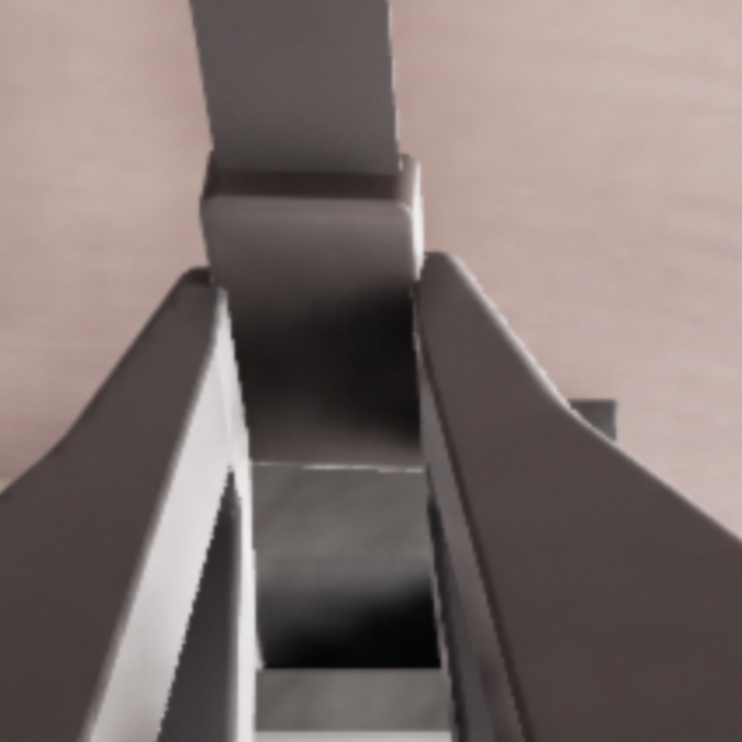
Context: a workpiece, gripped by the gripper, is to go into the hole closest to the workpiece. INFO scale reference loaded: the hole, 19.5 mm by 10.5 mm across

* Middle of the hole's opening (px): (360, 612)
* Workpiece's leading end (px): (338, 445)
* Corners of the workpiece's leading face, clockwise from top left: (249, 415), (434, 421), (429, 475), (241, 469)
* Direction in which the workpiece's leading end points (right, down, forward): [0.02, 0.60, 0.80]
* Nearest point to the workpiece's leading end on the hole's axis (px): (345, 479)
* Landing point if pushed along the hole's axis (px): (354, 579)
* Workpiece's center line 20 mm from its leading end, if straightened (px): (318, 272)
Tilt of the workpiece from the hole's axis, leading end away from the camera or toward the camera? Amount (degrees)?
0 deg
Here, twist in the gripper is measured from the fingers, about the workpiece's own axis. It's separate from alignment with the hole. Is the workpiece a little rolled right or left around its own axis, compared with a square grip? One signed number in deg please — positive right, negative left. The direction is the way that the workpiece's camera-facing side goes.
-8
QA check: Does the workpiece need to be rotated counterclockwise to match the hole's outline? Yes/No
Yes
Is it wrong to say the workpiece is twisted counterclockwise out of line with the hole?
Yes
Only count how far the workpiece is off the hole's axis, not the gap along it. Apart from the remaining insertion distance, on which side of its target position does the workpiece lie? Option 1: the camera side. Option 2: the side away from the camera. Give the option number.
2
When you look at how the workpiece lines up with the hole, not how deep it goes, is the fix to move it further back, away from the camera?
No
